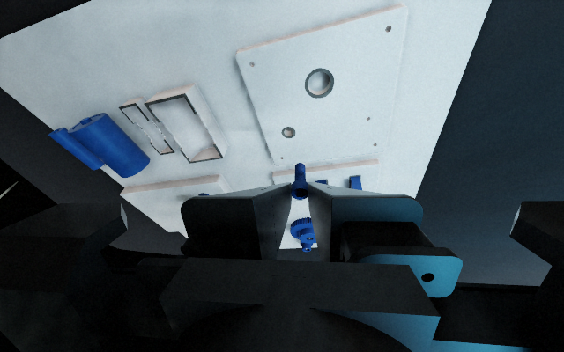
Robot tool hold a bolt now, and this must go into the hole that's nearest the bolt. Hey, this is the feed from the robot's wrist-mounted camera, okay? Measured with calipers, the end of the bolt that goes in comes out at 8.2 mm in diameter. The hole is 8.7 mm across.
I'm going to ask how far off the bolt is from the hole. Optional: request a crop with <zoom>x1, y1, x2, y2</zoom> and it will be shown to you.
<zoom>230, 120, 330, 220</zoom>
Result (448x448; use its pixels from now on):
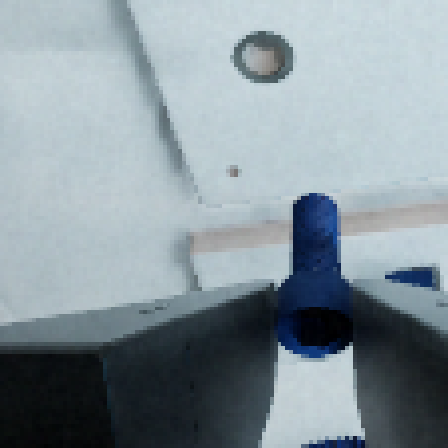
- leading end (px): (315, 209)
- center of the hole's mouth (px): (263, 58)
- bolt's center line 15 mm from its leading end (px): (315, 270)
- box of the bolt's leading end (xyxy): [292, 192, 338, 226]
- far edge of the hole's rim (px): (263, 76)
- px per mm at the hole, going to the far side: 4.1
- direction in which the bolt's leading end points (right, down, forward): [0.07, -0.71, 0.70]
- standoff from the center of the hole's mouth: 40.1 mm
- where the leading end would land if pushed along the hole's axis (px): (316, 79)
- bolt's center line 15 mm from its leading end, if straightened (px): (315, 271)
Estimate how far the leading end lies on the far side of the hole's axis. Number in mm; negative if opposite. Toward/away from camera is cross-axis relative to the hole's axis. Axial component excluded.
+4.8
